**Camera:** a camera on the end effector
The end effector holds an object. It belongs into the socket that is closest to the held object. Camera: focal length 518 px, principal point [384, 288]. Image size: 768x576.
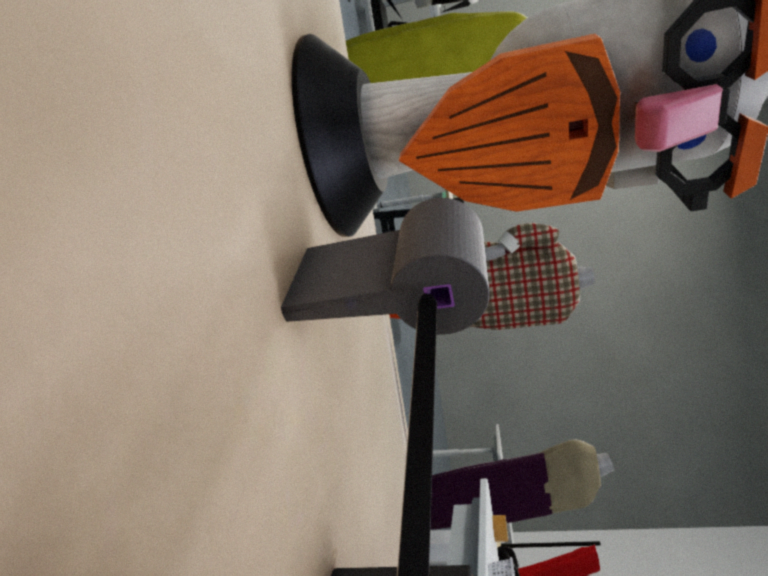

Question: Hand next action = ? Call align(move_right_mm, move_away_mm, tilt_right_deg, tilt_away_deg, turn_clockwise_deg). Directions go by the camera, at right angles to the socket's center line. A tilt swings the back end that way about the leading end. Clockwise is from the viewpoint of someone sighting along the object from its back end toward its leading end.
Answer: align(3.8, 1.5, 0, -1, -16)
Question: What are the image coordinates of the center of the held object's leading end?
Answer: [427, 296]
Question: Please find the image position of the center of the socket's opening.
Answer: [439, 297]
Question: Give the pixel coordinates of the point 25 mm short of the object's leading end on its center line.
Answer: [425, 347]
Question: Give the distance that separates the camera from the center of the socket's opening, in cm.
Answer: 17.8 cm
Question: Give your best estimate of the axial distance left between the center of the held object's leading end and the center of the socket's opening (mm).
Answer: 2 mm
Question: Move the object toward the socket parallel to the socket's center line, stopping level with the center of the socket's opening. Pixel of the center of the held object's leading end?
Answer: [428, 292]
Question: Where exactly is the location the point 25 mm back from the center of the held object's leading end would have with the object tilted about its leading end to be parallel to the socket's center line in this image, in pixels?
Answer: [424, 345]
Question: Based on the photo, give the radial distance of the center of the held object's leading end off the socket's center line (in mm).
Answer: 4 mm
